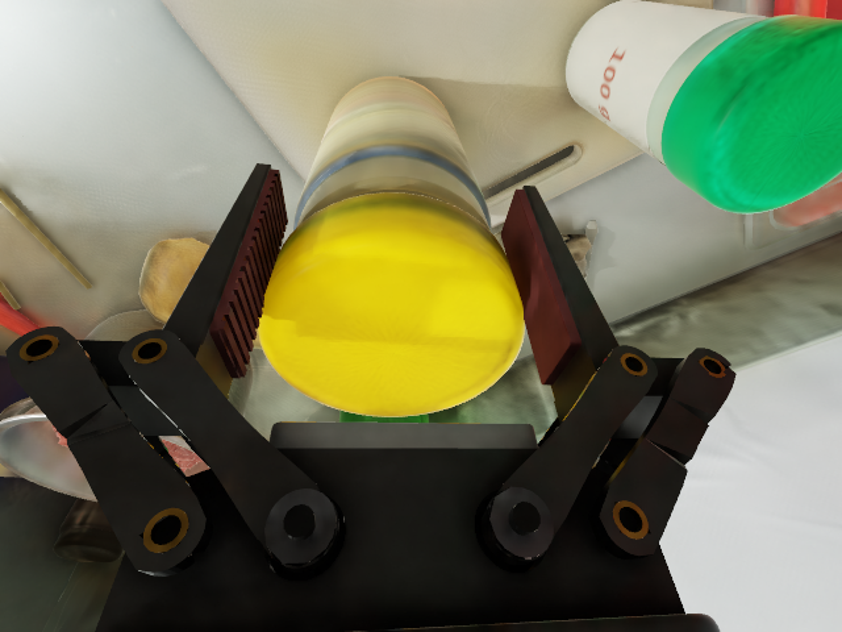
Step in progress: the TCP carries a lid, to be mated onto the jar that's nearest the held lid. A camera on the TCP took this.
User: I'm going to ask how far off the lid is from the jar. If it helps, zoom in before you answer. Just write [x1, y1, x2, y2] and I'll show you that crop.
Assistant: [220, 60, 600, 440]
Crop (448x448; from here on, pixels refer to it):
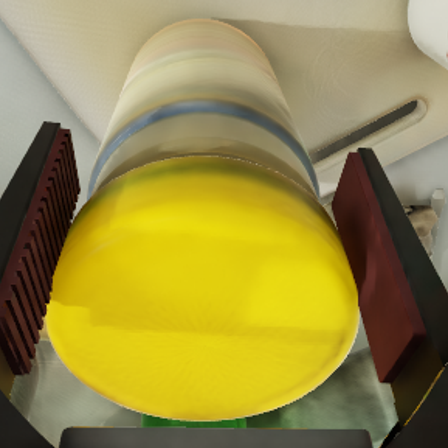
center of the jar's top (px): x=206, y=262
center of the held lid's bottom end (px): x=206, y=281
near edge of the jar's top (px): x=204, y=141
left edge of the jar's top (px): x=80, y=265
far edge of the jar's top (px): x=208, y=348
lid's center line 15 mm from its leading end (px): x=206, y=314
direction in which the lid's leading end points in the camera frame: [-0.05, -0.71, 0.70]
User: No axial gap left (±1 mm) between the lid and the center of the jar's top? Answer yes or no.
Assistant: no
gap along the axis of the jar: 9.0 mm
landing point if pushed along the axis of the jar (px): x=205, y=265
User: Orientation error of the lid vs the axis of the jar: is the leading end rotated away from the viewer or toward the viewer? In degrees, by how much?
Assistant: 4° toward
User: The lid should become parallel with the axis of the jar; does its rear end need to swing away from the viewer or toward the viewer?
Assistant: toward
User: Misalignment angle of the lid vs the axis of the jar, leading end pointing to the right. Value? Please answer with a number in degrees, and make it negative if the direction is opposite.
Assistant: 1
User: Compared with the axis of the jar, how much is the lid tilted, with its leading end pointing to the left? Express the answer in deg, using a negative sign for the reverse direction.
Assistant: -1
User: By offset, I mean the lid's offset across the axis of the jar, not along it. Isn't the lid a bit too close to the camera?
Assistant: No
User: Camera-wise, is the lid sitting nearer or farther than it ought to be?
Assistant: farther
